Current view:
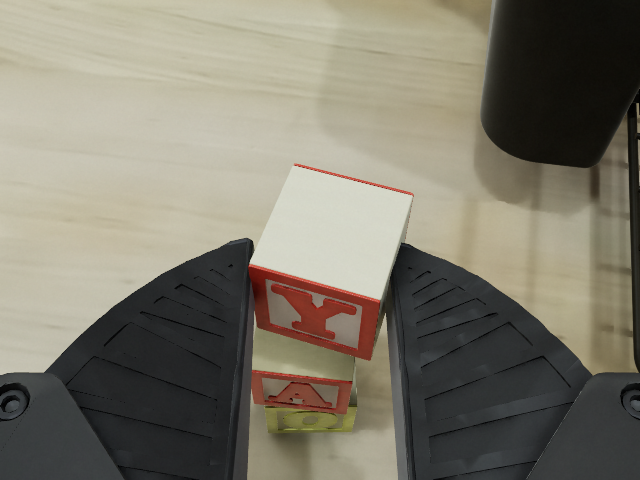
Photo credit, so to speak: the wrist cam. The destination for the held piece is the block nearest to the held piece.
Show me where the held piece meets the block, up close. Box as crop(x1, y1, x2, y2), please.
crop(170, 230, 420, 480)
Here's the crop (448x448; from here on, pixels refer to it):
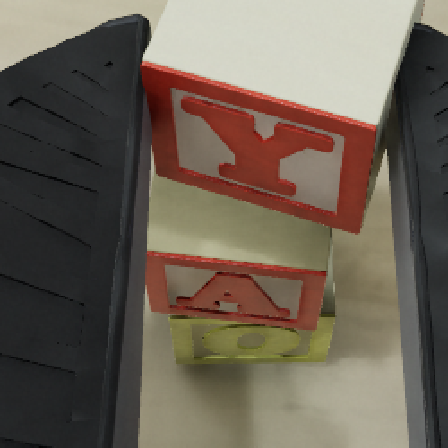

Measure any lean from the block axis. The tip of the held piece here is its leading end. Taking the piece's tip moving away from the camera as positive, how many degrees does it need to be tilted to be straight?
4°

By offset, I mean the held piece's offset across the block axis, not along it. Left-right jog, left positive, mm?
6 mm

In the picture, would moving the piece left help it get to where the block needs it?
Yes

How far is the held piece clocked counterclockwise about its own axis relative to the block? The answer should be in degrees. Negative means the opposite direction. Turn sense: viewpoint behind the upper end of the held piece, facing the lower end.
-11

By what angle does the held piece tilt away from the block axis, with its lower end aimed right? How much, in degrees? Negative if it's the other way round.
1

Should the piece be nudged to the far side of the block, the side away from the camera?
Yes

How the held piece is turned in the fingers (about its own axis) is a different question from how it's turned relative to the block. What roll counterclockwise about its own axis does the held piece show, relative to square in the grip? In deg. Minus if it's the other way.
-18
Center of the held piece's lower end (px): (289, 113)
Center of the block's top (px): (244, 175)
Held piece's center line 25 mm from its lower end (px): (293, 14)
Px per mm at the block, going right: 6.3
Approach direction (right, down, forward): [-0.03, 0.51, 0.86]
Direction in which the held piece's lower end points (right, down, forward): [-0.01, 0.56, 0.83]
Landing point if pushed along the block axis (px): (282, 185)
